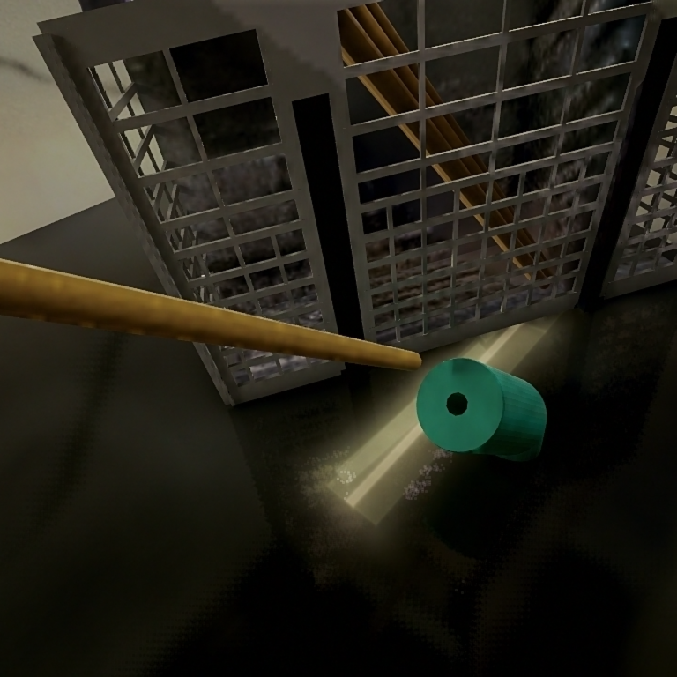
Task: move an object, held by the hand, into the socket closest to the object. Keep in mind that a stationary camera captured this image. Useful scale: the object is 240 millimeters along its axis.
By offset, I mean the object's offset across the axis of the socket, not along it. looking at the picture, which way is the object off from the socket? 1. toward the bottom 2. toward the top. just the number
2
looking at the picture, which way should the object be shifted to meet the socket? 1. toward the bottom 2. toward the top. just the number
1
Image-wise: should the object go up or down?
Down
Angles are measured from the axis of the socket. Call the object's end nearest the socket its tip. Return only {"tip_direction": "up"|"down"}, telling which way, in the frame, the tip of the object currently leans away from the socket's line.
{"tip_direction": "up"}
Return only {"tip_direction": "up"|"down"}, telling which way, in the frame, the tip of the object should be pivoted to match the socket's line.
{"tip_direction": "down"}
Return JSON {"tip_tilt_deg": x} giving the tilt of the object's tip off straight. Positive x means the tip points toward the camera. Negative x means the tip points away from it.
{"tip_tilt_deg": 2.8}
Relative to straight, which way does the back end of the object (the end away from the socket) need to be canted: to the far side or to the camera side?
Camera side
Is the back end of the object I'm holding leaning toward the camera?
No.
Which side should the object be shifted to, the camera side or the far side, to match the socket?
The camera side, 6 mm.
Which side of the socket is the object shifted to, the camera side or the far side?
The far side, 6 mm.
